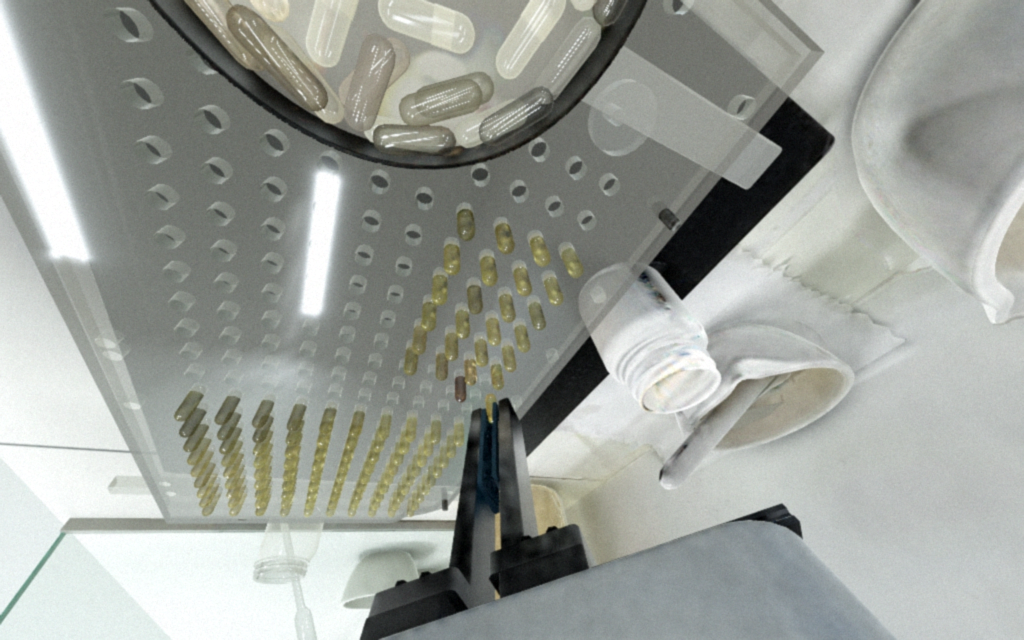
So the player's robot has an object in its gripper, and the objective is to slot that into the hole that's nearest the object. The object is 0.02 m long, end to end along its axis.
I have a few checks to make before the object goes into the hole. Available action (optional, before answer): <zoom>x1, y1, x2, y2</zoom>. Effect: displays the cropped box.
<zoom>440, 330, 540, 430</zoom>
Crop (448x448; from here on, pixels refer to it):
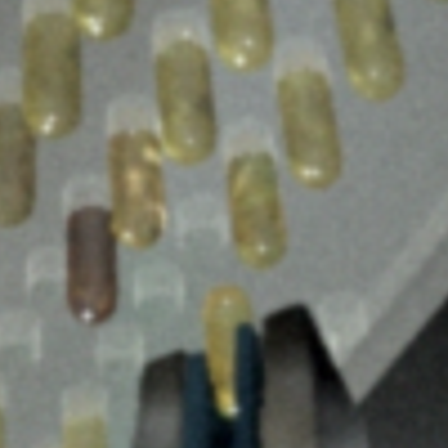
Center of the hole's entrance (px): (203, 241)
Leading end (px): (224, 291)
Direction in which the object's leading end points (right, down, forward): [-0.15, -0.55, 0.82]
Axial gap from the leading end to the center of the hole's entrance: 6.4 mm
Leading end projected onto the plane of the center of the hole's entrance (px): (220, 250)
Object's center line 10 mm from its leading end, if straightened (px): (231, 359)

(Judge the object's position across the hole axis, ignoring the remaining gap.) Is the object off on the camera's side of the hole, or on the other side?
the other side

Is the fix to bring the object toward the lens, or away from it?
Toward the lens, 2.3 mm.

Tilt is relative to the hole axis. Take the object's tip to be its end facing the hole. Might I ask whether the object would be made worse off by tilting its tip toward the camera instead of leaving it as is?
No

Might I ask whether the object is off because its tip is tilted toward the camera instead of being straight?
No
